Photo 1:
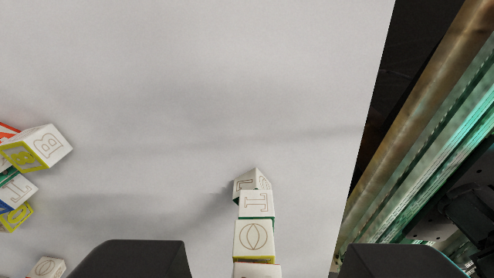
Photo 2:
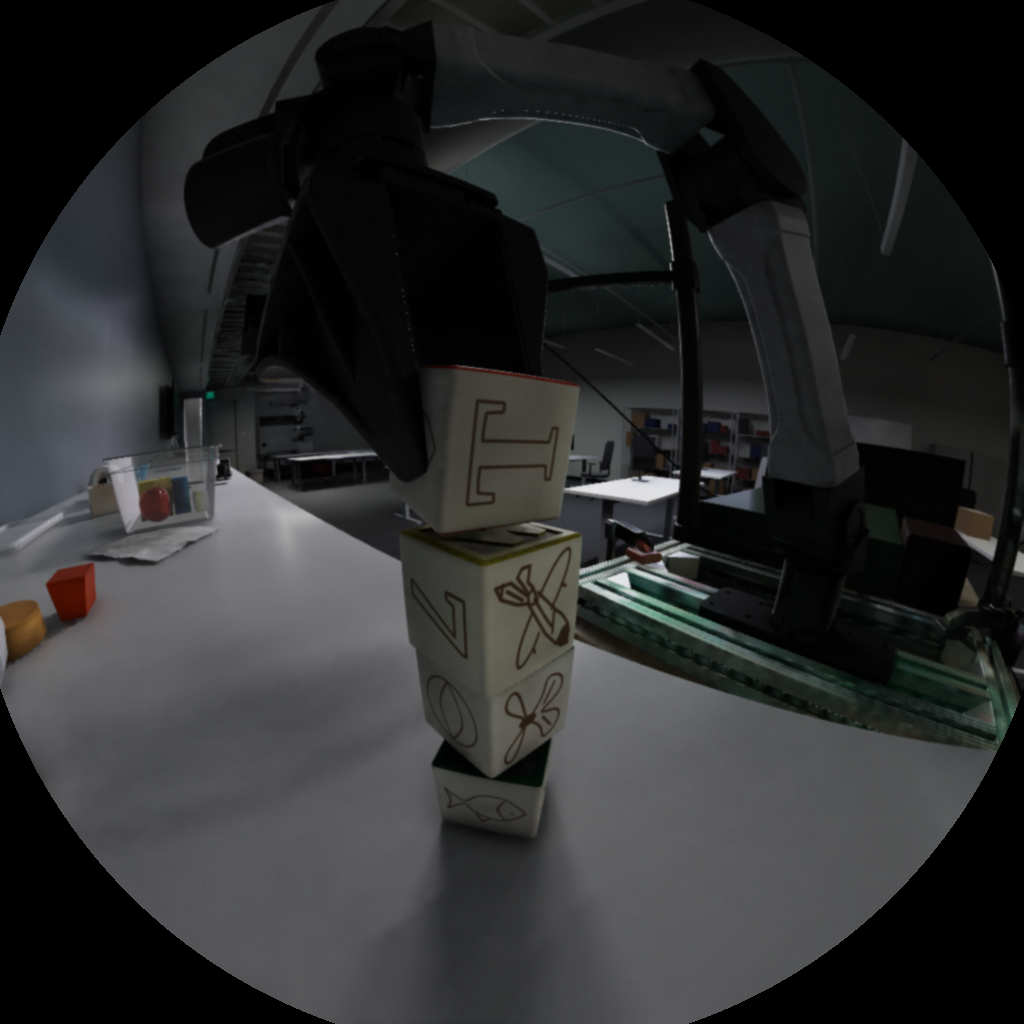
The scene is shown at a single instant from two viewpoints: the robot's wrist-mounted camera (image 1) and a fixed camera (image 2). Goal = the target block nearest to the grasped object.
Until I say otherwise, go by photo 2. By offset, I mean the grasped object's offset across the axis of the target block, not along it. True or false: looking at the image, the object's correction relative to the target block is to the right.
True
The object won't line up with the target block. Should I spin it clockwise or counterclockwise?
Spin it 9° counterclockwise.
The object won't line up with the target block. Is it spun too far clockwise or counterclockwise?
It's spun 9° too far clockwise.
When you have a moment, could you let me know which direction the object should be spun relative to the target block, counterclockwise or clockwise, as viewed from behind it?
Counterclockwise
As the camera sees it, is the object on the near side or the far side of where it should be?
the far side
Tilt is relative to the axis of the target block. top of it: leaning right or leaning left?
right
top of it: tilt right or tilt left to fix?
left
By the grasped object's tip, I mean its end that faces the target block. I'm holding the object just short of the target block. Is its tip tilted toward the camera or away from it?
Away from the camera.
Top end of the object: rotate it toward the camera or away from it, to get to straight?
Away
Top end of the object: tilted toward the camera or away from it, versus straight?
Toward
